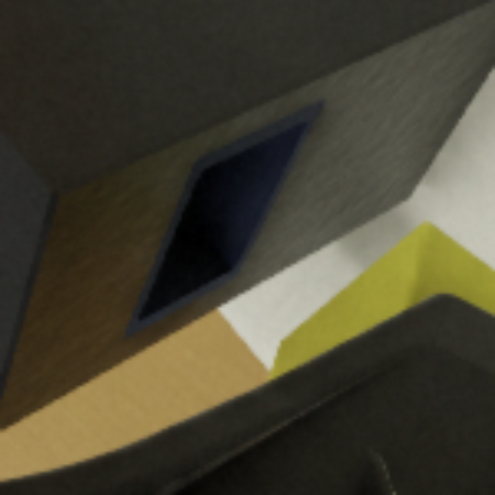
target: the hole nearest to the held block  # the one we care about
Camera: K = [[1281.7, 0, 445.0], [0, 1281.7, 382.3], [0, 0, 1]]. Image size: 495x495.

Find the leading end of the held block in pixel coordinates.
[335, 327]

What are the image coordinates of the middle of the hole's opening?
[219, 225]

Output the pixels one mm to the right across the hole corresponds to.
8.2

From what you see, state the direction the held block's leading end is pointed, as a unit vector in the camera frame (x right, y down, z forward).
[-0.76, -0.51, -0.41]

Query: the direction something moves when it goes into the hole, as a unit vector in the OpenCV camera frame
[-0.66, -0.74, 0.12]

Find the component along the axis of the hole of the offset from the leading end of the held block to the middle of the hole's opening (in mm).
19 mm

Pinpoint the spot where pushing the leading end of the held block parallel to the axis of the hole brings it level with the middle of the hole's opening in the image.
[231, 208]

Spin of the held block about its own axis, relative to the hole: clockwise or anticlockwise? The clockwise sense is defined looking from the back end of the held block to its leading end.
Clockwise

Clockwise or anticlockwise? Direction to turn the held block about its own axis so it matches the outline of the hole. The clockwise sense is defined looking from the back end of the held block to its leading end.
Anticlockwise

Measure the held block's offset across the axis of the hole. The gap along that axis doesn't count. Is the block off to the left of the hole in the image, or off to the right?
It's off to the right.

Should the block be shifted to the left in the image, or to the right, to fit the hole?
It should be shifted to the left.

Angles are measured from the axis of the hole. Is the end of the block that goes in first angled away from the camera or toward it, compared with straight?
toward

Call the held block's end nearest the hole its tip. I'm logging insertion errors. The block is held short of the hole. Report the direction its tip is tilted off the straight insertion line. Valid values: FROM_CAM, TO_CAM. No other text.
TO_CAM

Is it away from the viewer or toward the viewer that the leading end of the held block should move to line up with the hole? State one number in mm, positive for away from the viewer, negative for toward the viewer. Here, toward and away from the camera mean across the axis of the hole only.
+2

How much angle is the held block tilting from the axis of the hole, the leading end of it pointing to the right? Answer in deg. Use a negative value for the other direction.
-14

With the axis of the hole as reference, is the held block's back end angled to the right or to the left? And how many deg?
Right, 14°
